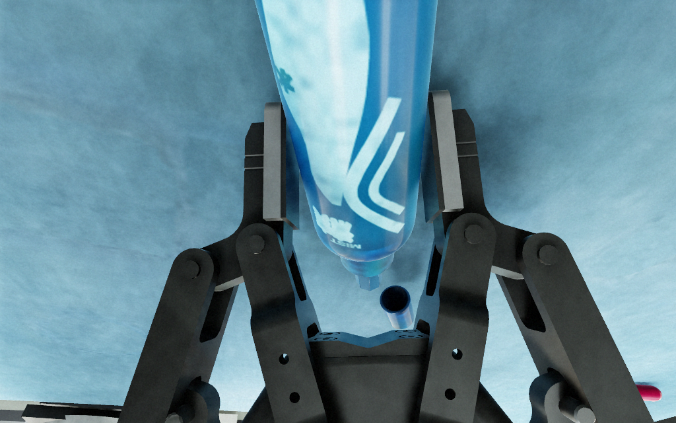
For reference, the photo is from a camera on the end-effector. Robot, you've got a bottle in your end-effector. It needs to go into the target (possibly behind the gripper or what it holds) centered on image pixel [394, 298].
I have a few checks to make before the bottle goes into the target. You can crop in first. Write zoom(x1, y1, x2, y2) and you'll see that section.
zoom(300, 210, 440, 350)
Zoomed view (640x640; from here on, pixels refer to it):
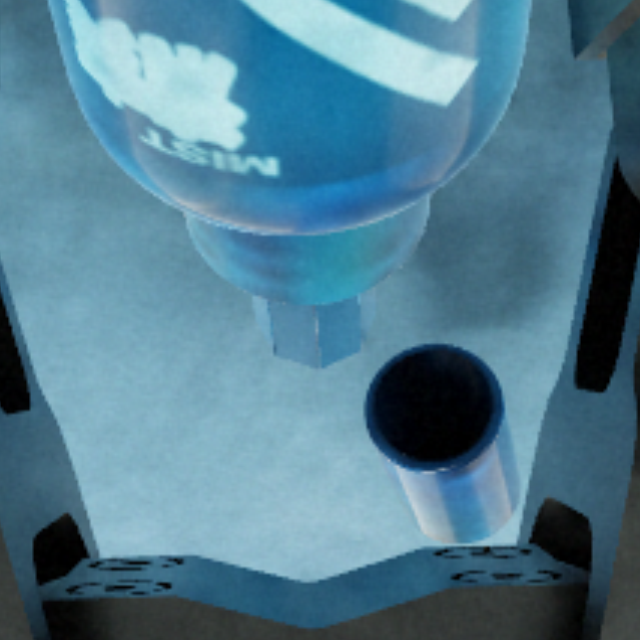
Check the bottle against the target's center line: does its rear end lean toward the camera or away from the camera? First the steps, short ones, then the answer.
Leading end at [315, 314]
50 mm back along its center line: [293, 43]
If it were straight, that would be at [204, 45]
The difference has a component of 23.8 px toward the camera
At about 8.34 px/mm, that's 23.8 / 8.34 = 2.9 mm
Its rear end leans asin(2.9 / 50) = 3° that way, so its leading end points away from the camera
=> toward
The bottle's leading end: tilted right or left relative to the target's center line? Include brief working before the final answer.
Leading end at [315, 314]
50 mm back along its center line: [293, 43]
If it were straight, that would be at [204, 45]
The difference has a component of 84.1 px right
At about 10.96 px/mm, that's 84.1 / 10.96 = 7.7 mm
Its rear end leans asin(7.7 / 50) = 9° that way, so its leading end points left
=> left
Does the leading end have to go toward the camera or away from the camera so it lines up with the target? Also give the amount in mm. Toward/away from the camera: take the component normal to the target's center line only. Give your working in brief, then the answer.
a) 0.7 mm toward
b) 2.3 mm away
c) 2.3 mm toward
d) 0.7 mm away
Leading end at [315, 314], target at [432, 403]
Gap along the axis ≈ 30.9 mm
Pushed straight in, it lands at [364, 434]
Its miss has a component of 5.3 px toward the camera
Scale that way ≈ 7.27 px/mm
Offset = 5.3 / 7.27 = 0.7 mm
=> d
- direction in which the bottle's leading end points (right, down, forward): [0.11, 0.63, 0.77]
